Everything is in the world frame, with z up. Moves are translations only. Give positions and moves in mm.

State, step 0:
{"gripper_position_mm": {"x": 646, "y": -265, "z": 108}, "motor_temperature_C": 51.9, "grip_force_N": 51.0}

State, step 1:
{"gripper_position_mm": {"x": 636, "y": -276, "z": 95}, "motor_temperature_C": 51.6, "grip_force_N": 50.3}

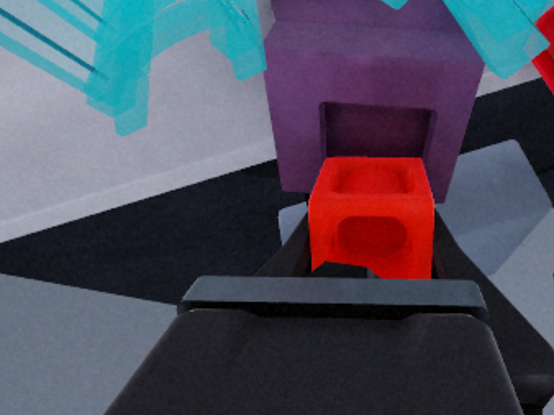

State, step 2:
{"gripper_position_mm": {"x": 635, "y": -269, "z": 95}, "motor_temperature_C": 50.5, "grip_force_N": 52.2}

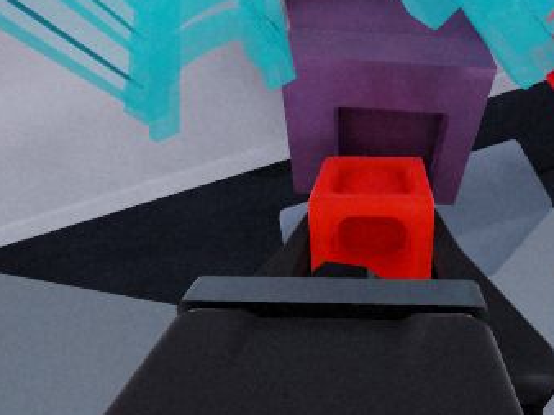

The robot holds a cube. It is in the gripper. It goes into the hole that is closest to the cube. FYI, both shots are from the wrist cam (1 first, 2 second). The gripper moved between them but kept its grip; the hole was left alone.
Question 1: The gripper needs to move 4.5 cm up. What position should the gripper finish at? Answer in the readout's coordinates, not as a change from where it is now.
{"x": 635, "y": -269, "z": 140}
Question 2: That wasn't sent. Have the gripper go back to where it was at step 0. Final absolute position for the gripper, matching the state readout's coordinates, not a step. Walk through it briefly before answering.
Now at {"x": 635, "y": -269, "z": 95}
Move by {"x": 11, "y": 4, "z": 13}
x: 635 + 11 = 646
y: -269 + 4 = -265
z: 95 + 13 = 108
Answer: {"x": 646, "y": -265, "z": 108}
